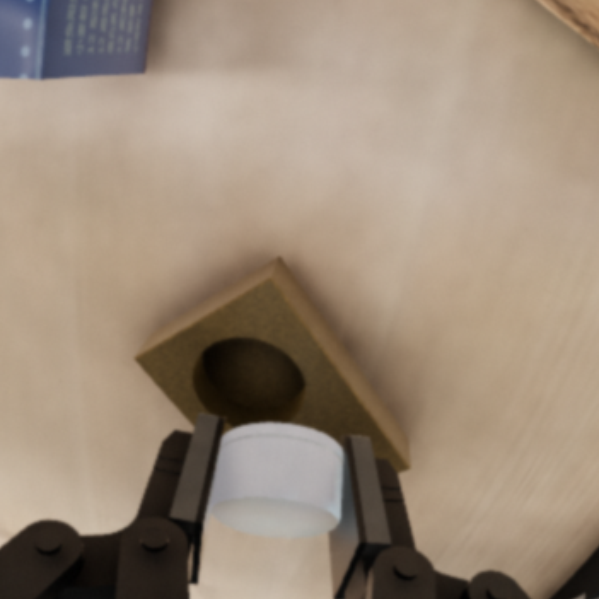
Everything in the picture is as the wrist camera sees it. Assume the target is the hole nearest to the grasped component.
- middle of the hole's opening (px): x=247, y=386
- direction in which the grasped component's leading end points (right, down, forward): [0.09, -0.72, 0.69]
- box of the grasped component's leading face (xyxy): [219, 422, 343, 477]
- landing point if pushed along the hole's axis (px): x=292, y=395
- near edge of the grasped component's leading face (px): x=294, y=423
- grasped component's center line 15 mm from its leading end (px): x=275, y=509
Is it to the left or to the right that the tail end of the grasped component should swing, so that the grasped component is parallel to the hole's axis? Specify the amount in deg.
left, 7 degrees
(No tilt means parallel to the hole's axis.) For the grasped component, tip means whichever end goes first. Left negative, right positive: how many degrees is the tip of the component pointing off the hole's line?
-7°
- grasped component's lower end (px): x=280, y=452
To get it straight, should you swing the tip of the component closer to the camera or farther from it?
farther
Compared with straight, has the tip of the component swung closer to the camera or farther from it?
closer
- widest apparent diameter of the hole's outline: 115 px
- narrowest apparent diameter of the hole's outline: 89 px
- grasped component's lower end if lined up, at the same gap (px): x=229, y=441
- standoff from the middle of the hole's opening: 23 mm
